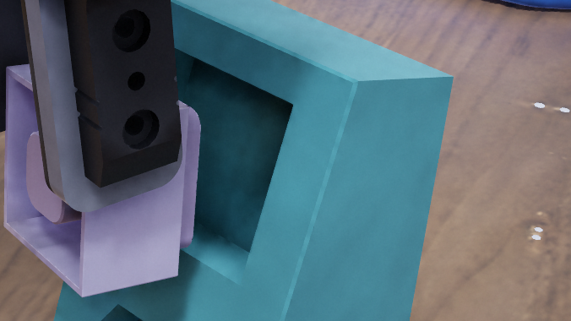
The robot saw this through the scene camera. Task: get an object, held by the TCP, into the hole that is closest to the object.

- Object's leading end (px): [158, 158]
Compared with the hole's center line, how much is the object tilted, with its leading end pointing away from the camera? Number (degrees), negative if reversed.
-17
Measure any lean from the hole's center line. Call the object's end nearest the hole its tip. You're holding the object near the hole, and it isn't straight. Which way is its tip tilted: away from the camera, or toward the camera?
toward
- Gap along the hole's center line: 7.3 mm
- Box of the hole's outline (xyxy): [108, 36, 293, 285]
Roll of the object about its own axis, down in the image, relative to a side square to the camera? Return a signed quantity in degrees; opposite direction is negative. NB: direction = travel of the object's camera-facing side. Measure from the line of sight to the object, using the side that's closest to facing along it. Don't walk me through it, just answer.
25
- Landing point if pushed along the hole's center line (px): [185, 155]
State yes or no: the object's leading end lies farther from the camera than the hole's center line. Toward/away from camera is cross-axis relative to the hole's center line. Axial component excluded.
Yes
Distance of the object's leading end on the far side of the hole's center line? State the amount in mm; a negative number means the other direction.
2.4
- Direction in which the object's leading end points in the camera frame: [0.86, -0.14, 0.49]
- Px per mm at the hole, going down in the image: 5.3
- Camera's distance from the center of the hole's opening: 23.6 cm
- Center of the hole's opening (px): [194, 158]
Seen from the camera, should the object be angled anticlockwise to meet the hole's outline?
No
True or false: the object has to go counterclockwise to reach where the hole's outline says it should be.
False.
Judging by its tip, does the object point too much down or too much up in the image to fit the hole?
up
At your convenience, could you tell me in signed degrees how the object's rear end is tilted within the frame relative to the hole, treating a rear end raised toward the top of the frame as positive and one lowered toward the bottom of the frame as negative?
-3°
